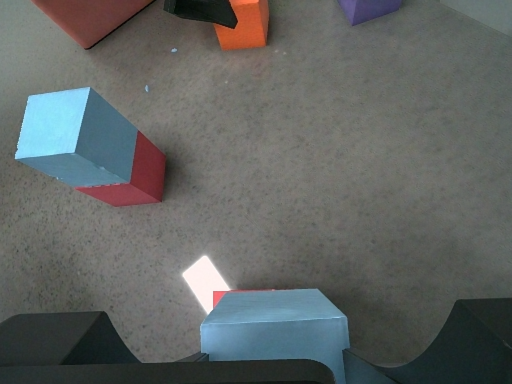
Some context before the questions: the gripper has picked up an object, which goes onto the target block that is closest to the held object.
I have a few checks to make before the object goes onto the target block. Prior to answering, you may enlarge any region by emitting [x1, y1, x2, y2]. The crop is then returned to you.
[140, 104, 420, 384]
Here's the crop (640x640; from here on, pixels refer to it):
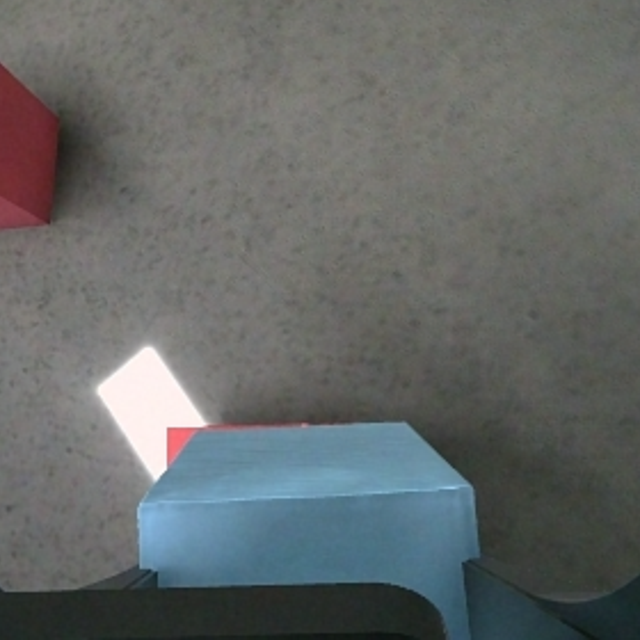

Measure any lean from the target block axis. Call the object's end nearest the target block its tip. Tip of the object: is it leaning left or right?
Left.

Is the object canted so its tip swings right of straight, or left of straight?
Left

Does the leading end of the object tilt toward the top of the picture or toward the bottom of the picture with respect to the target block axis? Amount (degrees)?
up, 11°

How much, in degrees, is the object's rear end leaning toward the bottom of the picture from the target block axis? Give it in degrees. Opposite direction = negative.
11

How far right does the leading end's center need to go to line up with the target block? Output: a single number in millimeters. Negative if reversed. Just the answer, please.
-16.0

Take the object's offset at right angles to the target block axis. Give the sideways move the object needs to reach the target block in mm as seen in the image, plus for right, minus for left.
-16.0 mm

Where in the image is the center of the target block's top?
(257, 530)

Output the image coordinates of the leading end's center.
(304, 538)

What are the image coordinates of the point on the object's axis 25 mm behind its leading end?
(308, 579)

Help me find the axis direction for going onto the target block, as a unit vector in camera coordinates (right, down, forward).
[0.18, 0.33, 0.93]

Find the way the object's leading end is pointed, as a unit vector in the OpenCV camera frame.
[0.03, 0.16, 0.99]

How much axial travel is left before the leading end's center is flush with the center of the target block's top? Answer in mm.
Can't tell exactly from nearly end-on: roughly 7 to 29 mm. A side view would help.

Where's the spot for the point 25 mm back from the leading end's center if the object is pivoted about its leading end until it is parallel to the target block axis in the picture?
(292, 556)

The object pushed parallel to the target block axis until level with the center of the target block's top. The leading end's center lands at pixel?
(309, 530)
